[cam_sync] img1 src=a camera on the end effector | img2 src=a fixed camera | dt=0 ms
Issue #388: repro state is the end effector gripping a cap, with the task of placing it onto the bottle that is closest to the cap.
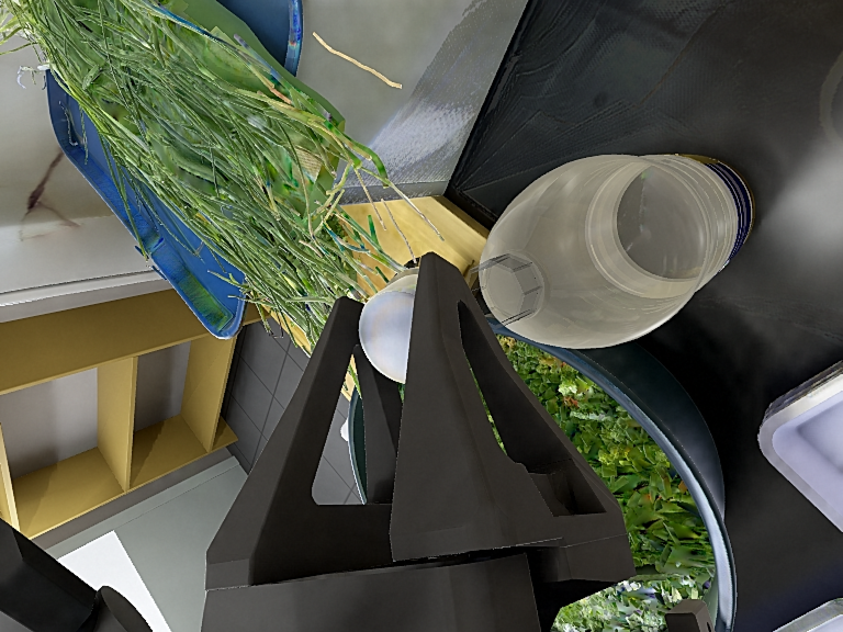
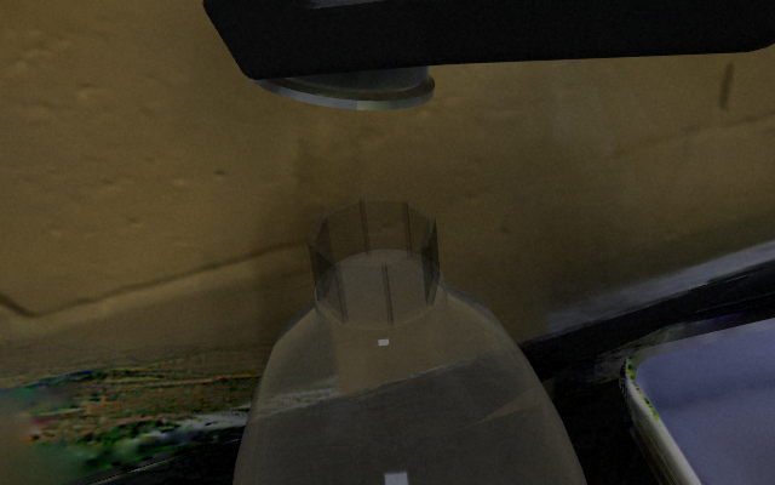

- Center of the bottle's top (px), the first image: (492, 294)
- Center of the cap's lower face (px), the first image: (427, 317)
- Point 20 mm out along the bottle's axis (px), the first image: (460, 307)
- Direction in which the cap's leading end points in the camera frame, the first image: [0.40, -0.34, 0.85]
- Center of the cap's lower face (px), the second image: (340, 79)
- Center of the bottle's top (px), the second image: (372, 230)
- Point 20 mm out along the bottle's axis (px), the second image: (360, 140)
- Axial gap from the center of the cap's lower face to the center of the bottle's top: 33.6 mm
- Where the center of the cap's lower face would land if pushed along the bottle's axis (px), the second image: (362, 239)
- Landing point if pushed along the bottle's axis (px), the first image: (484, 294)

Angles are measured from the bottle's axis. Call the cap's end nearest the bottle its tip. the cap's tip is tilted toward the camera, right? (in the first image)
no

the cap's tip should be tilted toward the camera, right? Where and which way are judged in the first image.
yes

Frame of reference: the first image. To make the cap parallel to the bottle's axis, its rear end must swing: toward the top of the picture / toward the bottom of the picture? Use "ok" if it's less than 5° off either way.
Up

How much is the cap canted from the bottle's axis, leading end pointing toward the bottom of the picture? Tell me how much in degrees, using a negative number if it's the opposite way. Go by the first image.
-10

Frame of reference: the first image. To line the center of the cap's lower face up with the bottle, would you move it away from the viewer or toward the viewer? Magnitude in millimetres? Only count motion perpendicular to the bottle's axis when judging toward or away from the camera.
3.2 mm toward

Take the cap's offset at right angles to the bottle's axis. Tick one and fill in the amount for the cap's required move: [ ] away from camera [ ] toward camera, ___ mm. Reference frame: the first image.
Toward camera, 3.2 mm

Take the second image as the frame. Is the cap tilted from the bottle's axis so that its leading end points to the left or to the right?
Left

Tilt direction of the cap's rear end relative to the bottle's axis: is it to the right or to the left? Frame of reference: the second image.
Right
